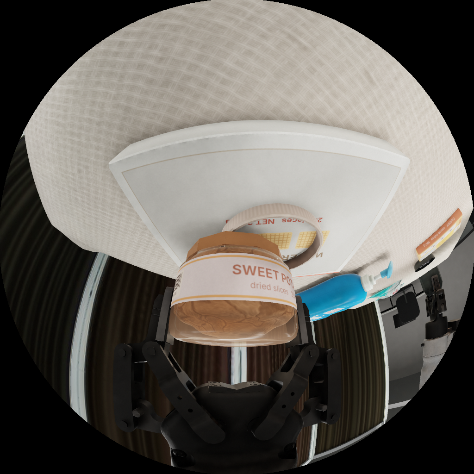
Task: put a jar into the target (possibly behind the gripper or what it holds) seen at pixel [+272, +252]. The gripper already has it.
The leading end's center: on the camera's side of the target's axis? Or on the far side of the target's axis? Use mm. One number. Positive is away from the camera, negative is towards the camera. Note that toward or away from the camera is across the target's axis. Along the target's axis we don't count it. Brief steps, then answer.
Leading end at (234, 262), target at (272, 252)
Gap along the axis ≈ 4.9 mm
Pushed straight in, it lands at (235, 257)
Its miss has a component of 3.2 px away from the camera
Scale that way ≈ 0.65 px/mm
Offset = 3.2 / 0.65 = 4.9 mm
Final answer: +4.9
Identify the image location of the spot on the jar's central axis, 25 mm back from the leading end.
(234, 292)
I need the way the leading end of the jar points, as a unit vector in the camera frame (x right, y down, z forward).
[0.01, -0.76, 0.65]
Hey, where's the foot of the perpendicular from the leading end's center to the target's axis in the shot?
(273, 257)
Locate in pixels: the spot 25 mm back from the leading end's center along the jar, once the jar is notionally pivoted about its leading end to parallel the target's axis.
(234, 292)
